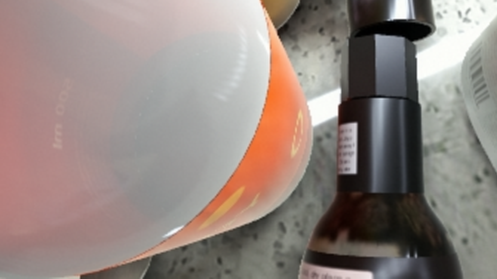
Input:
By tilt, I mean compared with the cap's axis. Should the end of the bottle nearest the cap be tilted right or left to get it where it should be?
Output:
left
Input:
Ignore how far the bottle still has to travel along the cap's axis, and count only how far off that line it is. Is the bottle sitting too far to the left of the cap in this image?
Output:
Yes
